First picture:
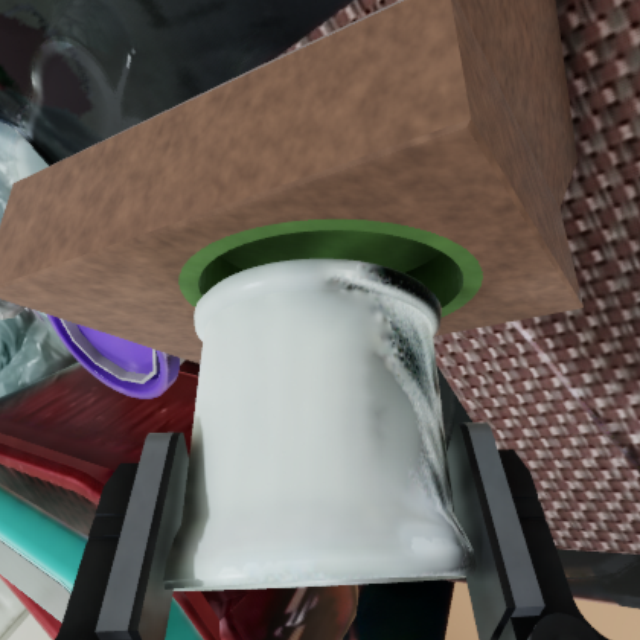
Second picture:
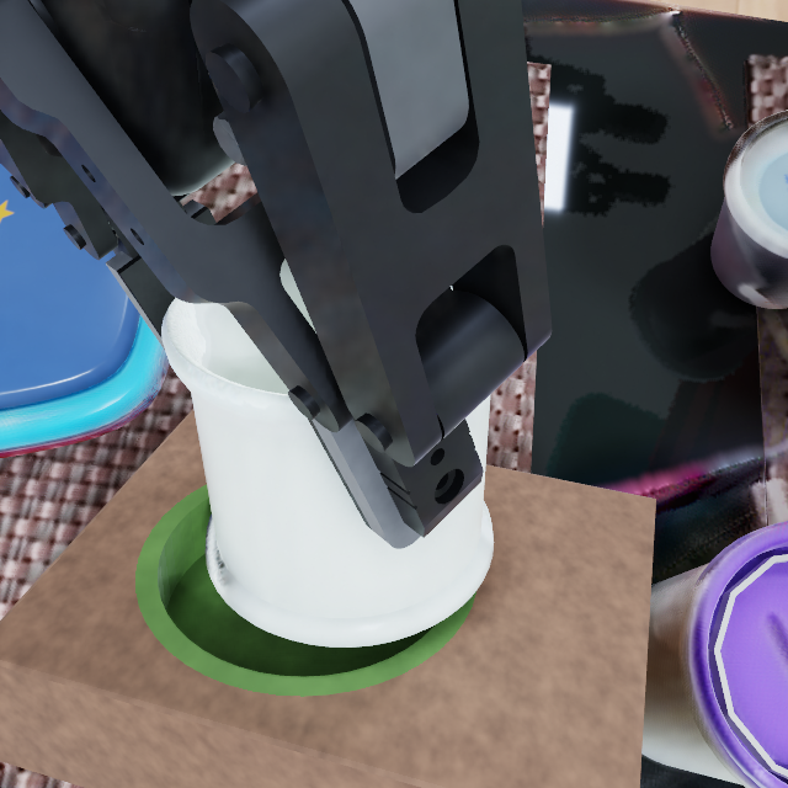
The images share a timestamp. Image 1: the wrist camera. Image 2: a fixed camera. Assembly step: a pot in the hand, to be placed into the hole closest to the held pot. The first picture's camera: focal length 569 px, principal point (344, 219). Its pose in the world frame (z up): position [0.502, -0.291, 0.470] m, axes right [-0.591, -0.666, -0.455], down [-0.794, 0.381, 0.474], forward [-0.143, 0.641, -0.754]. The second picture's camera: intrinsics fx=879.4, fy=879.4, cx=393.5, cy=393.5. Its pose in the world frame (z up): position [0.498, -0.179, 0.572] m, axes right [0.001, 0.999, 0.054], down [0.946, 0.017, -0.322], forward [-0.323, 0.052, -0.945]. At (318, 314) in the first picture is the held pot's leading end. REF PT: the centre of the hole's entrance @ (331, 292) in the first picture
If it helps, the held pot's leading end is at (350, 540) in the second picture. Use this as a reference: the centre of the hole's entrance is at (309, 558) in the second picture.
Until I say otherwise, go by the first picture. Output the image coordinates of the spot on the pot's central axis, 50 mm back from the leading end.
(319, 524)
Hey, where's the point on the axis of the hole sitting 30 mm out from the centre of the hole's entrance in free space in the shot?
(332, 412)
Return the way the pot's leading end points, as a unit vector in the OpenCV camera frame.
[-0.03, -0.84, 0.55]
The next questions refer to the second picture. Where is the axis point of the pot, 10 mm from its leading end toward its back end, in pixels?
(348, 507)
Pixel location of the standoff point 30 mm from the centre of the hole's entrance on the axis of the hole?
(308, 451)
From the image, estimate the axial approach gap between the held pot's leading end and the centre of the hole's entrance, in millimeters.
2.7 mm
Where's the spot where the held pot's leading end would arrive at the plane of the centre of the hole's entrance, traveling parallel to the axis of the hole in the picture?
(350, 549)
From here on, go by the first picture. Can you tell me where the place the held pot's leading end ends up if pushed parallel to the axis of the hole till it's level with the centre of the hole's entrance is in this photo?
(318, 305)
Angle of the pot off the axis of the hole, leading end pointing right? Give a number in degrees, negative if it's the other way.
0
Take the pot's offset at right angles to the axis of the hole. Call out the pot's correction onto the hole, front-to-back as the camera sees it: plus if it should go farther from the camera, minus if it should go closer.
-9.2 mm
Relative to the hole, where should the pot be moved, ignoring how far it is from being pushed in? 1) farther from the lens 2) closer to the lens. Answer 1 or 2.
2
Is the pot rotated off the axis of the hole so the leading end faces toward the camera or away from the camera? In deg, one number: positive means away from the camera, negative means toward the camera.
4
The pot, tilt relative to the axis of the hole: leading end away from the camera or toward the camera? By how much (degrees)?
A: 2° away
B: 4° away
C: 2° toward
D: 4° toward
B
